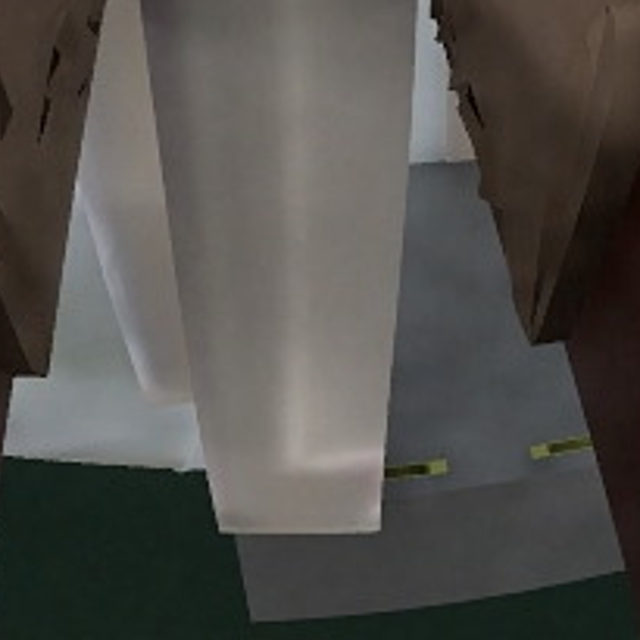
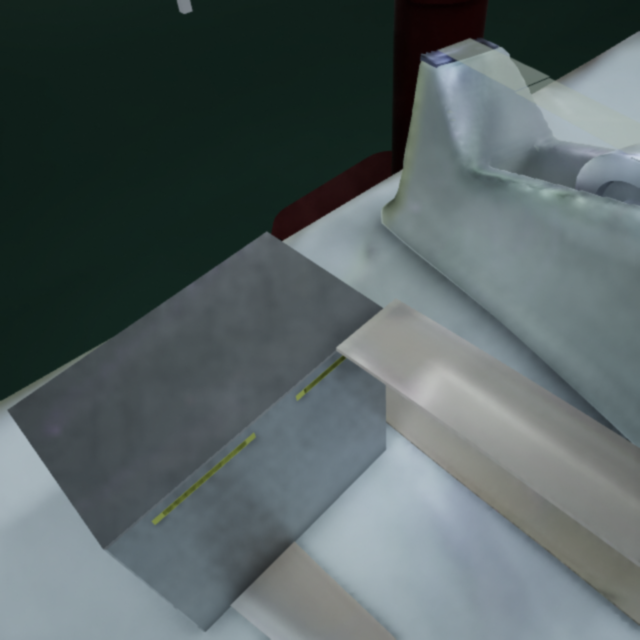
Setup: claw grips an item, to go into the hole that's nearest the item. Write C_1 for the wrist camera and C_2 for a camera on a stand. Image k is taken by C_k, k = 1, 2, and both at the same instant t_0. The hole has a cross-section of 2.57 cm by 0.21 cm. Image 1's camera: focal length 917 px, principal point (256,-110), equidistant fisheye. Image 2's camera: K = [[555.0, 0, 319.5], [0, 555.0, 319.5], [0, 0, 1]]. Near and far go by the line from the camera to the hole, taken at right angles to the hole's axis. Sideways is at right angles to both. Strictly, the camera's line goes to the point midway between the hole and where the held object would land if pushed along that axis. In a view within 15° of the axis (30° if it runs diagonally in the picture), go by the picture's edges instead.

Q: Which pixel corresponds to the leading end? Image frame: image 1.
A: (299,531)
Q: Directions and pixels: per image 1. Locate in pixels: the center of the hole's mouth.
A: (352,476)
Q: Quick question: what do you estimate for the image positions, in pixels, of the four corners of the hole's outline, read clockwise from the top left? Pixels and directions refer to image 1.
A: (274,477), (428,463), (430,473), (275,488)
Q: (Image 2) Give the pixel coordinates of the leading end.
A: (365,322)
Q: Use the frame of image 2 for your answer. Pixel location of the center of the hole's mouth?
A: (337,362)
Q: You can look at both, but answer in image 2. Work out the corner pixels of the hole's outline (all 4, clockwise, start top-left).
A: (303,389), (368,333), (368,338), (304,393)
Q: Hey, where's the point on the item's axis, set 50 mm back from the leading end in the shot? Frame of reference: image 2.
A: (533,429)
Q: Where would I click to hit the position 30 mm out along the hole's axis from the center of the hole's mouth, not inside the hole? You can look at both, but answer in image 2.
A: (422,427)
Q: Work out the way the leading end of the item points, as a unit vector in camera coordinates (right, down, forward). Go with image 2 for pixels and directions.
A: [-0.69, -0.47, 0.55]
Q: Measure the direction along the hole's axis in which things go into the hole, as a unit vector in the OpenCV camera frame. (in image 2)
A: [-0.69, -0.51, 0.51]
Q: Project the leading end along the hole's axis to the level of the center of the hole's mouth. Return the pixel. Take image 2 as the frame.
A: (358,317)
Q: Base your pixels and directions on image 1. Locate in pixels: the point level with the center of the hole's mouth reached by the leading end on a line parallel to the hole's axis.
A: (299,537)
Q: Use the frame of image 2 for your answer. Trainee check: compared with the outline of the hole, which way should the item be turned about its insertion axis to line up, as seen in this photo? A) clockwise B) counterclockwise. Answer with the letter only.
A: B
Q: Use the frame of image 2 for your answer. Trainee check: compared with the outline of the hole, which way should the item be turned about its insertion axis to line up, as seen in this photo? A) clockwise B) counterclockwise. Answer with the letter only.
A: B
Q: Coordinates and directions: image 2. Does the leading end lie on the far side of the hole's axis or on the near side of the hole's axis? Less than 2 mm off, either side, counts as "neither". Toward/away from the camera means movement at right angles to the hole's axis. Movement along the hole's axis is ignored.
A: Near side
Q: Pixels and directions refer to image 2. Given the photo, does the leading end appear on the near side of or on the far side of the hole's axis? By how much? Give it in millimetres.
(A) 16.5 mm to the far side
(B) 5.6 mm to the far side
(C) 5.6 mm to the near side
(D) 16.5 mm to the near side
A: C
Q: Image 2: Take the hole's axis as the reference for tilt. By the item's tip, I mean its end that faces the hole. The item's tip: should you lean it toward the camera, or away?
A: toward
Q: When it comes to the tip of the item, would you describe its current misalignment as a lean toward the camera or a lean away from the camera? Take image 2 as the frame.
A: Away
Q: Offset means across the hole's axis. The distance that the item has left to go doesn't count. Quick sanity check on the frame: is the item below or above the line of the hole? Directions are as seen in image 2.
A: Above
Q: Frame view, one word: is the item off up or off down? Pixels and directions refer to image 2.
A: up
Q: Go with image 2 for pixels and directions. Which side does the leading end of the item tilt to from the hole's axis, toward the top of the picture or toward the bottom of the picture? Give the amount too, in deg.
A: Down, 2°
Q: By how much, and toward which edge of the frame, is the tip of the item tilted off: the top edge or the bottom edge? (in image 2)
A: 2° toward the bottom edge
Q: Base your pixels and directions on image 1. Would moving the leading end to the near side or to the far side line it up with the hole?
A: Far side
